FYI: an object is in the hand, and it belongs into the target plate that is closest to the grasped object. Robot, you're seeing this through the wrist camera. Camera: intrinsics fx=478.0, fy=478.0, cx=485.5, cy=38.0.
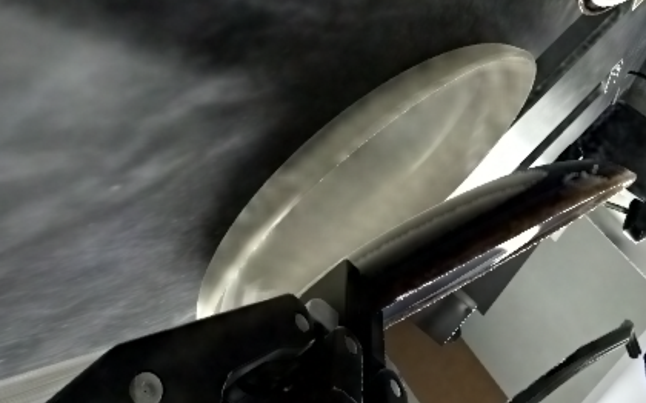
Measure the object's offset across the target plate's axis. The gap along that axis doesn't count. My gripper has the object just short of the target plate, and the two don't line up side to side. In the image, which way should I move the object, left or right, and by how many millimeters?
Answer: Left, 1.4 mm

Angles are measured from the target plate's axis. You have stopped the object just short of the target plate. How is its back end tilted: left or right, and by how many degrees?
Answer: Left, 16°

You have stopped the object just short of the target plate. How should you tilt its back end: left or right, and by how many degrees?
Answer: Right, 16°

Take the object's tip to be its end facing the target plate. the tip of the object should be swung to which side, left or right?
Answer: left
